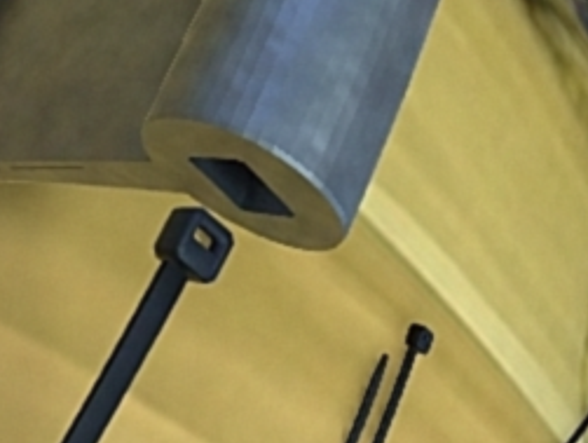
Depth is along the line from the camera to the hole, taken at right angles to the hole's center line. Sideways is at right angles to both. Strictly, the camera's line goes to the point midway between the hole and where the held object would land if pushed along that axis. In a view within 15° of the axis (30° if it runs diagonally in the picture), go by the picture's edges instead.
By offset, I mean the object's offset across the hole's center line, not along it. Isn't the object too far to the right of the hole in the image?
No
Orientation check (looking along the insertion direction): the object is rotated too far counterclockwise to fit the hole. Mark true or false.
True
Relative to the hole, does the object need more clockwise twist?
Yes.
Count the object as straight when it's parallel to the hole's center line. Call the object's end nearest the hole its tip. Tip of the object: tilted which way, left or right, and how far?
2° to the right
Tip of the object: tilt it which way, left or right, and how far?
2° to the left
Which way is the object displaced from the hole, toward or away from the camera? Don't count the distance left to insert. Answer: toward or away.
toward
